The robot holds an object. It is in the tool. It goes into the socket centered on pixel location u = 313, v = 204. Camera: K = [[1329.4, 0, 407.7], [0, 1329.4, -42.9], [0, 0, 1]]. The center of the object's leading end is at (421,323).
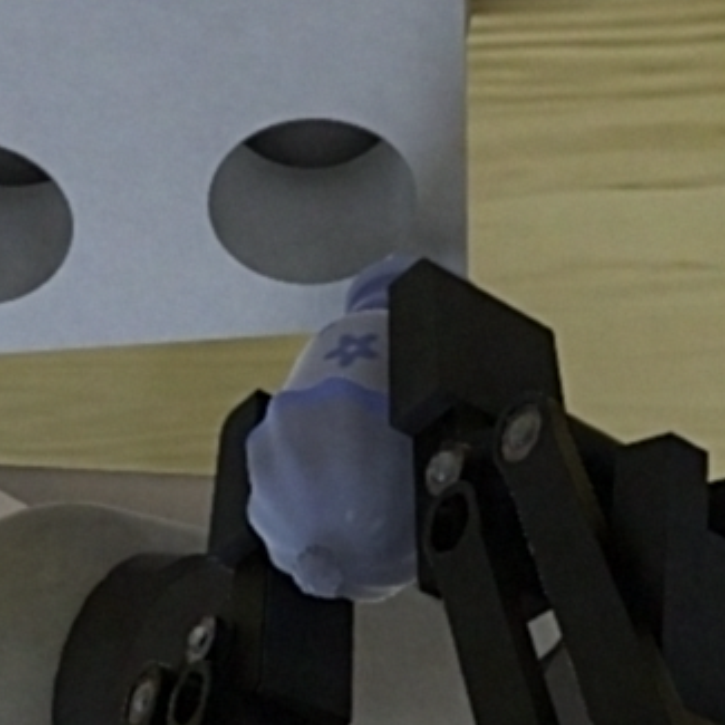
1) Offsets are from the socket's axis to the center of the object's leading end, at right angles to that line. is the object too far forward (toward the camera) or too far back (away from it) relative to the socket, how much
too far back, 10.2 mm
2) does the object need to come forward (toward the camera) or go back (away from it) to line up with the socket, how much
forward, 10.2 mm
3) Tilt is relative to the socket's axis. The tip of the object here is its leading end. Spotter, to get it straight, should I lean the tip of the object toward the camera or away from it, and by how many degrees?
Toward the camera, 7°
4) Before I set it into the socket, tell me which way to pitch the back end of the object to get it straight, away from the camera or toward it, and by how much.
Away from the camera by 7°
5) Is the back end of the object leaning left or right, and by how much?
Left, 19°
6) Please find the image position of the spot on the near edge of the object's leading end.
(422,255)
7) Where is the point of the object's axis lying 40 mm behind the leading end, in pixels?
(316,571)
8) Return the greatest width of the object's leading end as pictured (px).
163 px
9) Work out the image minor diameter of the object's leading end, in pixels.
129 px
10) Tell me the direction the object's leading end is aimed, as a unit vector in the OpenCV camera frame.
[0.26, -0.35, 0.90]
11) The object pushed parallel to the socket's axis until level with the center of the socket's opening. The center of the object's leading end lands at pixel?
(415,260)
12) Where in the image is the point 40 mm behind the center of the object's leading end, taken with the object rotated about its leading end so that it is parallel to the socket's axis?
(451,617)
